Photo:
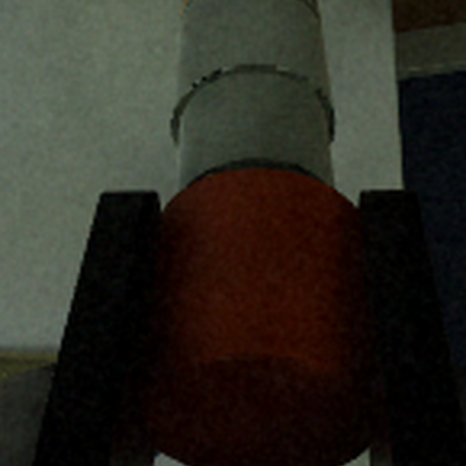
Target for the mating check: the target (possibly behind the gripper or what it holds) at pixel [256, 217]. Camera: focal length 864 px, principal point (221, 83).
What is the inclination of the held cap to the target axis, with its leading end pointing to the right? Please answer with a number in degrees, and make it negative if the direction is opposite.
3
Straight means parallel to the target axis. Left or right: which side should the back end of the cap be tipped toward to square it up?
Right
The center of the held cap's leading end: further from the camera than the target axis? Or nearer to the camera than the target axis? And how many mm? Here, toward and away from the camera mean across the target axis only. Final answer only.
nearer, 9 mm
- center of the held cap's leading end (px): (261, 241)
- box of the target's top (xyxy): [174, 158, 337, 269]
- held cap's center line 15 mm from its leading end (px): (258, 342)
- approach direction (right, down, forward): [0.01, -0.63, 0.78]
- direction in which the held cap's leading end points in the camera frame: [0.06, -0.65, 0.76]
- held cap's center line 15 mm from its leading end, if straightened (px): (265, 340)
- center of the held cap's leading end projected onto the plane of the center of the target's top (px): (258, 174)
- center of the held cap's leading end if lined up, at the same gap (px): (258, 284)
